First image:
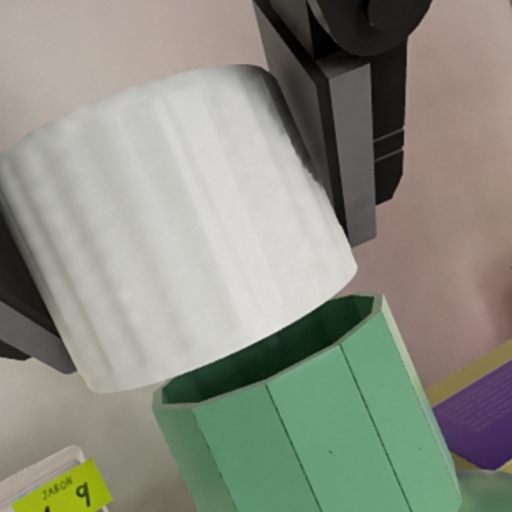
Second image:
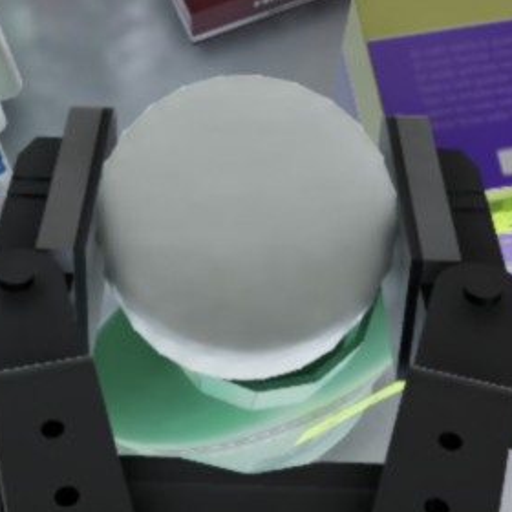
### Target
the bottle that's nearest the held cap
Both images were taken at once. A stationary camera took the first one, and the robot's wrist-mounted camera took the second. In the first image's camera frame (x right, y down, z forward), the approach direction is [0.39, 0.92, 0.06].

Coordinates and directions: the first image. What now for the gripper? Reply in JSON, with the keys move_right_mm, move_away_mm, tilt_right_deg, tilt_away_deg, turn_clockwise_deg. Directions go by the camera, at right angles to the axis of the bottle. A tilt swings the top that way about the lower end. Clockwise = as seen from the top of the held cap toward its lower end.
{"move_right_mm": 4.2, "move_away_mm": -3.5, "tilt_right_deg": 0, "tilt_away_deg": 4, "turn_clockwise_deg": 0}
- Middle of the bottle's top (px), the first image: [268, 342]
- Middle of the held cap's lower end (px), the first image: [227, 317]
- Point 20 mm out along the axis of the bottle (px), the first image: [215, 220]
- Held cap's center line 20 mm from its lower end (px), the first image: [174, 198]
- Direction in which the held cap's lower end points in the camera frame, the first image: [0.38, 0.91, 0.13]
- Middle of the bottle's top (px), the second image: [266, 277]
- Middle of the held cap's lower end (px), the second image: [241, 249]
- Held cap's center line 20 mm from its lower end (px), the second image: [245, 230]
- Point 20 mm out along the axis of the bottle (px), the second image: [273, 250]
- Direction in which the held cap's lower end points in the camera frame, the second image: [-0.01, 0.29, 0.96]
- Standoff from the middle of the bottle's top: 6 mm
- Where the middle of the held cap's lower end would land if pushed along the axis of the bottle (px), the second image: [240, 257]
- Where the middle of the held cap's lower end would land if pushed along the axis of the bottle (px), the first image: [242, 350]
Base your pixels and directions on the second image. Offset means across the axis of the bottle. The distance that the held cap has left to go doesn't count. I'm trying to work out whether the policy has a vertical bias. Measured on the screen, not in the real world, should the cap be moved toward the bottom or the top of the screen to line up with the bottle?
Bottom
